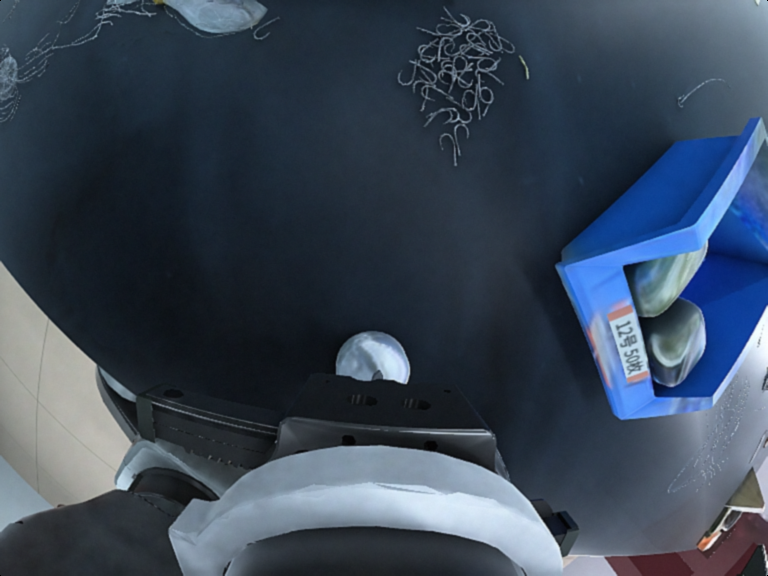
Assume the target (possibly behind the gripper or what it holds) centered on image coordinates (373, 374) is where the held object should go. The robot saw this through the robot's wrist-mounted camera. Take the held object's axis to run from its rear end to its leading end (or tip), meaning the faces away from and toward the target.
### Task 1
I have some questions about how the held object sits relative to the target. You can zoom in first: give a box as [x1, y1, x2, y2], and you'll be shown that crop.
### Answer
[290, 320, 440, 470]
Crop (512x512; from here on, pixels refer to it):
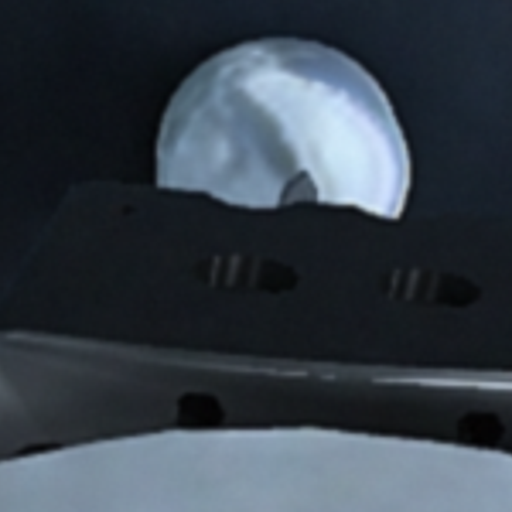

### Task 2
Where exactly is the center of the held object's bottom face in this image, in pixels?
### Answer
(289, 227)

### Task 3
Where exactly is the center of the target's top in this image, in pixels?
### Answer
(285, 186)

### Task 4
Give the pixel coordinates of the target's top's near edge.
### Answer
(263, 73)

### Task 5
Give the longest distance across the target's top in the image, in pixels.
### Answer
247

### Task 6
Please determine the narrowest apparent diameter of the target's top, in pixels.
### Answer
216

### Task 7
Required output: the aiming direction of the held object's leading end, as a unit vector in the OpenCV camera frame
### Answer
[0.01, -0.21, 0.98]

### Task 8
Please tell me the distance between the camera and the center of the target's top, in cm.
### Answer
16.3 cm

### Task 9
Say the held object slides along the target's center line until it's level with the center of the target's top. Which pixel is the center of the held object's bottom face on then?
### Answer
(284, 202)

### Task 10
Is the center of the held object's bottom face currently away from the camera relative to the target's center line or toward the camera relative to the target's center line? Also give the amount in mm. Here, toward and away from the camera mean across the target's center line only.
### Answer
2.6 mm away

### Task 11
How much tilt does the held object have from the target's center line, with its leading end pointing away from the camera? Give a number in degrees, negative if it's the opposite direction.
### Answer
1

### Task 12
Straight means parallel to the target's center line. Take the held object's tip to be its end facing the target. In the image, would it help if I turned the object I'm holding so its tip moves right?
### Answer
No

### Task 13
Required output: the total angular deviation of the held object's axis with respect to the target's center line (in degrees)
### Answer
7
